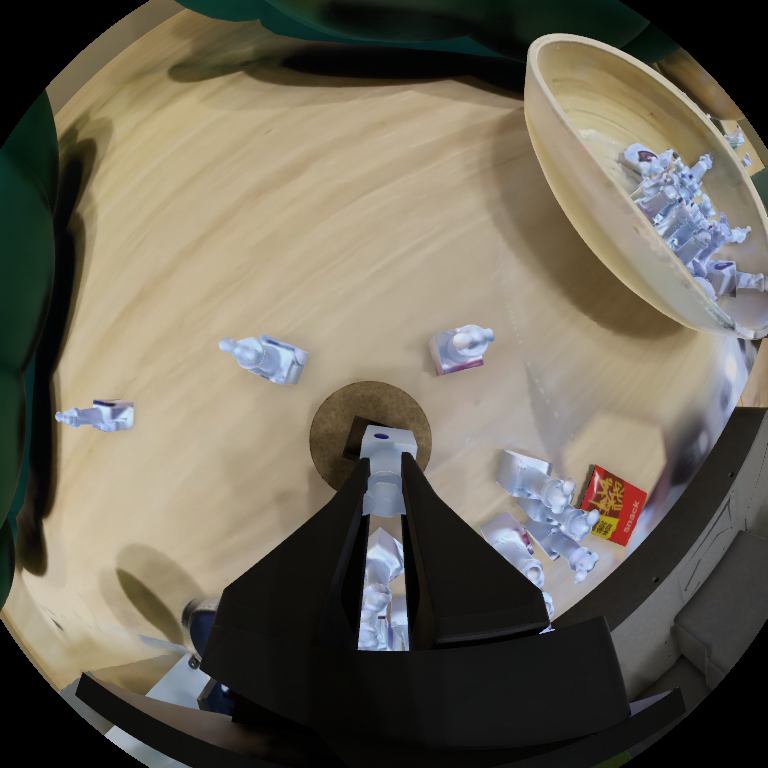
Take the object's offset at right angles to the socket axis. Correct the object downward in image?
No

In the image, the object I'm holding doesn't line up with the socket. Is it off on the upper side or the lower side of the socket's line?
lower

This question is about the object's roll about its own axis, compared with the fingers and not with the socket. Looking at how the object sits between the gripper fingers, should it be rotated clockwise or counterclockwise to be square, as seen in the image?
Counterclockwise

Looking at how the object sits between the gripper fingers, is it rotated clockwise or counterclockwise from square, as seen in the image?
Clockwise

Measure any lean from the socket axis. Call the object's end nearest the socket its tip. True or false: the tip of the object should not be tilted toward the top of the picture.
True

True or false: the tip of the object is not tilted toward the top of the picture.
False

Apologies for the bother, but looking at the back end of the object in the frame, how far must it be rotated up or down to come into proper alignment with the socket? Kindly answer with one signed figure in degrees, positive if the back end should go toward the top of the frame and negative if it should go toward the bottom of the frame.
+4°

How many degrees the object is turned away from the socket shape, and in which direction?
10° counterclockwise

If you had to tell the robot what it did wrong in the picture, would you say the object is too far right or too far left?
I'd say it's too far right.
